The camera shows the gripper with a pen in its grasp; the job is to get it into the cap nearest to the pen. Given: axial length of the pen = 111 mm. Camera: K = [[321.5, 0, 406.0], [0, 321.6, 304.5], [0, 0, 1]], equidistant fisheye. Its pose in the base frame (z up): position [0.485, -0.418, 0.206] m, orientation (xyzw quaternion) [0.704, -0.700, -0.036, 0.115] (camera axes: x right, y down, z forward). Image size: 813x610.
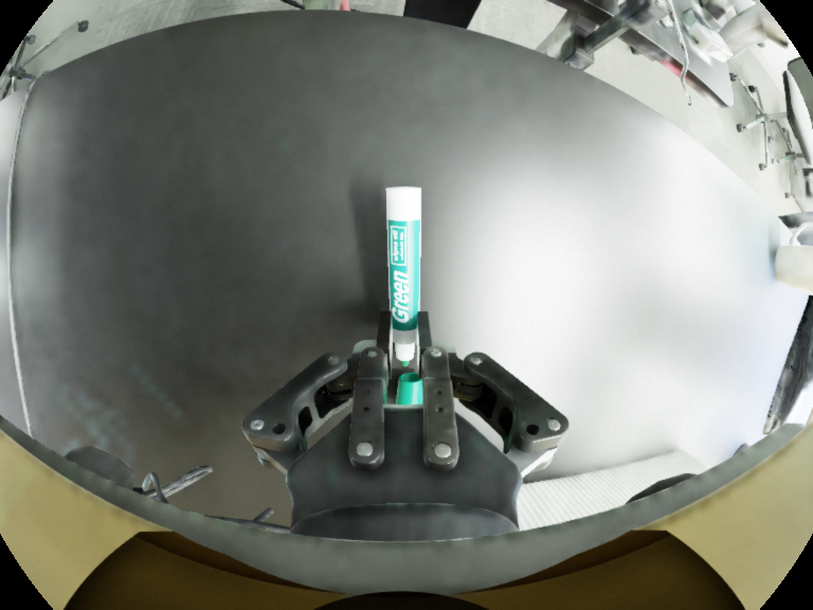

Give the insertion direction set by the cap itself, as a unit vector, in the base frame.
[-1.00, -0.02, 0.00]

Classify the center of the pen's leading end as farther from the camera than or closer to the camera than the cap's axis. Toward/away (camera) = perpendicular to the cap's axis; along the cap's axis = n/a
Closer

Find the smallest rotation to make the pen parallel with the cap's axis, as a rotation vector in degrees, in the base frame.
[0, 12, -2]

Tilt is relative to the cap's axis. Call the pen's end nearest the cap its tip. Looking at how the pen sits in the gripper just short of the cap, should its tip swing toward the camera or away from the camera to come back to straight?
Its tip should swing 12° toward the camera.

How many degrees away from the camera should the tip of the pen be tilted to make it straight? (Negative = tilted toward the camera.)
-12°

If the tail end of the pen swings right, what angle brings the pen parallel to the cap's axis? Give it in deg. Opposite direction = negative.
0

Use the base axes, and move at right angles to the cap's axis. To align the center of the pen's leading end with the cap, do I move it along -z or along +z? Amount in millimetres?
3.0 mm -z

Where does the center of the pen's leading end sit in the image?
(405, 365)

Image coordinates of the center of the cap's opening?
(411, 377)

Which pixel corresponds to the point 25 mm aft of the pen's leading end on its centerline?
(404, 332)

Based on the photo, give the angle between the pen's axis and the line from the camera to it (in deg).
55

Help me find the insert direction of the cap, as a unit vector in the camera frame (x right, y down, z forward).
[0.00, 0.98, 0.21]

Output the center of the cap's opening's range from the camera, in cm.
21.9 cm

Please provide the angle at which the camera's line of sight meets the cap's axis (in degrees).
65

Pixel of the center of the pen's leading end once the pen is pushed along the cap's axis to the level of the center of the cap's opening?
(405, 379)

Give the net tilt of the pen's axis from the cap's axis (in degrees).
12
